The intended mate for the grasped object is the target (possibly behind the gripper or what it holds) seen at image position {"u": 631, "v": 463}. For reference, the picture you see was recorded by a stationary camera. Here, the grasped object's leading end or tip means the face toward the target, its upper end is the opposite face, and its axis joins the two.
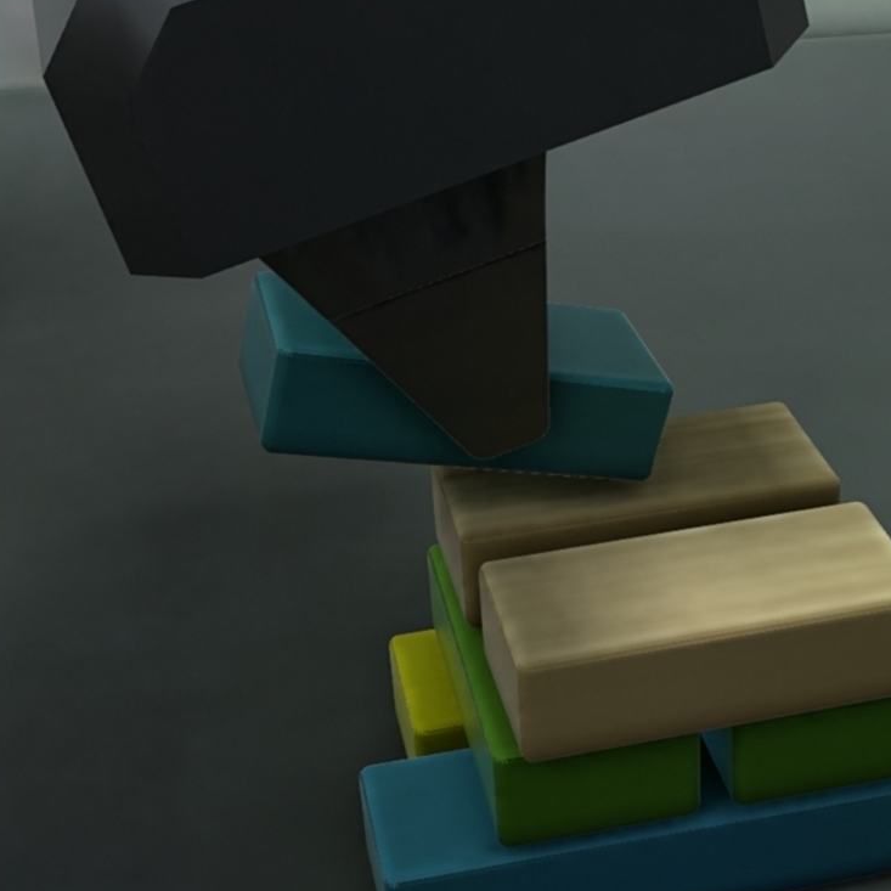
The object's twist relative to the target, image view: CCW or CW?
CCW
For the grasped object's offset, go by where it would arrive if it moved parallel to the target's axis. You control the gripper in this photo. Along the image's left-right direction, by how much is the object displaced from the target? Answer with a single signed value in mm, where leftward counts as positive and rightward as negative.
+27 mm
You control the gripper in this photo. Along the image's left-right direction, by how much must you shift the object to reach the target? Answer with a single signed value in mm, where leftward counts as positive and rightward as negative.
-27 mm
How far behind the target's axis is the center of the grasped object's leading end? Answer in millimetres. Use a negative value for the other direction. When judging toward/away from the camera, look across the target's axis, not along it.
-3
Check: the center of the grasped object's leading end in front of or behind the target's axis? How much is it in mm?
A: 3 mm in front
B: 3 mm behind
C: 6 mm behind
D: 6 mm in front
A
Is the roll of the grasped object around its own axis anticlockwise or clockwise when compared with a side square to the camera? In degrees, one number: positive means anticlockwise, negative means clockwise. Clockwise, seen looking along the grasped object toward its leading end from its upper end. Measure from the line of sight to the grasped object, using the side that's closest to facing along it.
+18
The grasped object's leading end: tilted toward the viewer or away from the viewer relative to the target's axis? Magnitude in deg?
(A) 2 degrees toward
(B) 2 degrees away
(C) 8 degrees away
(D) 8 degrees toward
A
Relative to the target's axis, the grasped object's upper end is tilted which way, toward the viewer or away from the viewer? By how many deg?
away, 2 degrees
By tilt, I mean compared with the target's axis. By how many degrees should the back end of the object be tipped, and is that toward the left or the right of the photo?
15°, toward the left.
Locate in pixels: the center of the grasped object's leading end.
[442, 426]
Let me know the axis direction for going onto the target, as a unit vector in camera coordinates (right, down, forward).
[0.03, 0.87, 0.49]
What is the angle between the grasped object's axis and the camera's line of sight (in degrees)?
64 degrees
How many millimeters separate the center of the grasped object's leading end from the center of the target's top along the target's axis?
9 mm
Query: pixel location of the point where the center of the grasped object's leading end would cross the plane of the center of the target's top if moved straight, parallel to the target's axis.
[447, 484]
